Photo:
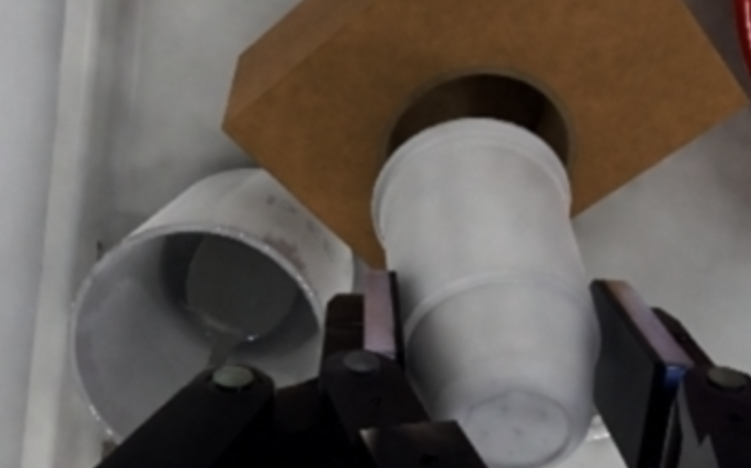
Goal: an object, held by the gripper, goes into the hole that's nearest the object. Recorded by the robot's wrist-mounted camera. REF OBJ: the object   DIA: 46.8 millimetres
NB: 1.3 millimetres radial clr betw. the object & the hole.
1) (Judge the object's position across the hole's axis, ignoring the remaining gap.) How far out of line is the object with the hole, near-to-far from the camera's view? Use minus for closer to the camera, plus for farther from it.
-5.3 mm
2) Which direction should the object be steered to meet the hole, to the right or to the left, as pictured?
It should be steered to the right.
